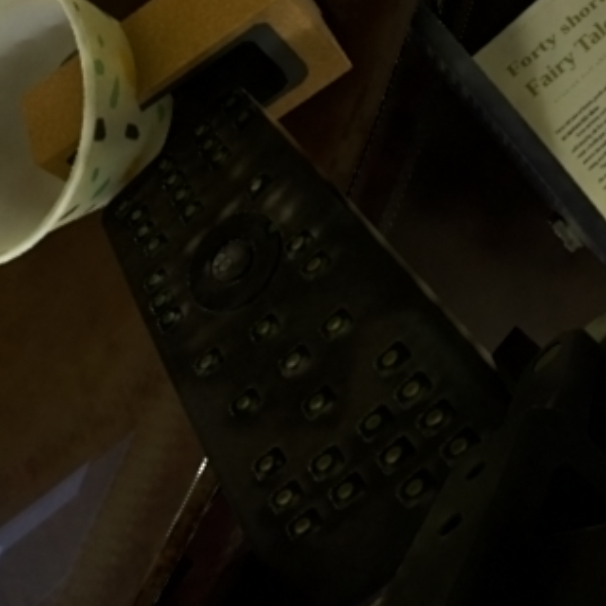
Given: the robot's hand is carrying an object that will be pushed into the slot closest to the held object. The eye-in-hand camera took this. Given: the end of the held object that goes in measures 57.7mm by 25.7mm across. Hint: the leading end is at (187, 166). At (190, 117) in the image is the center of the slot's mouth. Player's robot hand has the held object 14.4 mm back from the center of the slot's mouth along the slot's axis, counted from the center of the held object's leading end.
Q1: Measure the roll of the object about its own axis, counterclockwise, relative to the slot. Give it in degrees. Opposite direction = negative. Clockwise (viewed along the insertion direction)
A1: 1

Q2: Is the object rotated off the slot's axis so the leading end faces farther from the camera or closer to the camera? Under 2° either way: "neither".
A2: farther

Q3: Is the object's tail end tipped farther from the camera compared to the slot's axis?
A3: no

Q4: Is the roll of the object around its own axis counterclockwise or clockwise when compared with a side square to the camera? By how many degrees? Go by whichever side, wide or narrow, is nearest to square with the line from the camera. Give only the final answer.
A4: counterclockwise, 15°

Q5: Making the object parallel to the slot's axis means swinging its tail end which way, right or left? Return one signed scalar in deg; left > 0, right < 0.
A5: 7

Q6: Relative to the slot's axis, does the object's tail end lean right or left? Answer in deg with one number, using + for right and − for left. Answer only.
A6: 7
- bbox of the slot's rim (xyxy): [83, 37, 294, 185]
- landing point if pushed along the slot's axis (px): (173, 131)
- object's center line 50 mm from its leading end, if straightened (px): (244, 309)
